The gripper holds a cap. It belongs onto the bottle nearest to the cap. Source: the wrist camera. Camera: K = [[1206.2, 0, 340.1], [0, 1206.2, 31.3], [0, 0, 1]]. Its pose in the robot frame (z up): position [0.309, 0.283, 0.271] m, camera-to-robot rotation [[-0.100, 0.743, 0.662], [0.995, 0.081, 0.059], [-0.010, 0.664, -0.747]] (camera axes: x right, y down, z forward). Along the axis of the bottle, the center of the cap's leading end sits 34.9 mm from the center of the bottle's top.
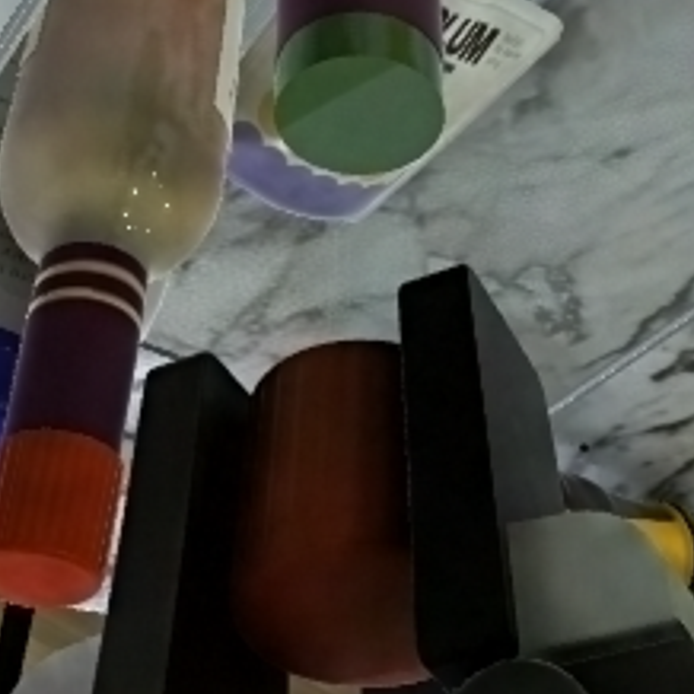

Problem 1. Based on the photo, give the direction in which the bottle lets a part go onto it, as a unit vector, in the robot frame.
[0.00, 0.00, -1.00]
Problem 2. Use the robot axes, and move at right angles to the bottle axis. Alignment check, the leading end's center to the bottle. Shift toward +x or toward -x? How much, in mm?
8 mm -x
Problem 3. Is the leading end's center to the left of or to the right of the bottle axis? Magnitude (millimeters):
0 mm
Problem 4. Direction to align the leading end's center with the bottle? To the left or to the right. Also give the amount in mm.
0 mm
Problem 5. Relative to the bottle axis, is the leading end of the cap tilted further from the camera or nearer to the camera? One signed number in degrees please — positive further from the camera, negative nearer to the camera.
+8
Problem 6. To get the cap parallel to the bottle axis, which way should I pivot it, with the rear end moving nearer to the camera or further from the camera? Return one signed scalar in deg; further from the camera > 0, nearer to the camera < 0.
+8
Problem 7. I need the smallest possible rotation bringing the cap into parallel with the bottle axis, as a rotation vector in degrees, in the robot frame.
[-2, 8, 0]
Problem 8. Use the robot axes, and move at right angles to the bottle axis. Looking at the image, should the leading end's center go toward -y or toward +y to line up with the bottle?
-y
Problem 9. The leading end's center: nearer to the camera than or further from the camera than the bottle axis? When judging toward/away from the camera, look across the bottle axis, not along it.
further
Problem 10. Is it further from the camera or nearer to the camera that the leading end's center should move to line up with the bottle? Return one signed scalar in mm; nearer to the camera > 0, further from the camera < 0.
+8
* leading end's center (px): [364, 417]
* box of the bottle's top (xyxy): [273, 55, 444, 176]
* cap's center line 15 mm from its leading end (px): [362, 550]
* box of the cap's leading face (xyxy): [247, 336, 481, 489]
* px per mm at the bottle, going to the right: 8.4
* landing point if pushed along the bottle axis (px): [362, 163]
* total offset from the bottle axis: 8 mm
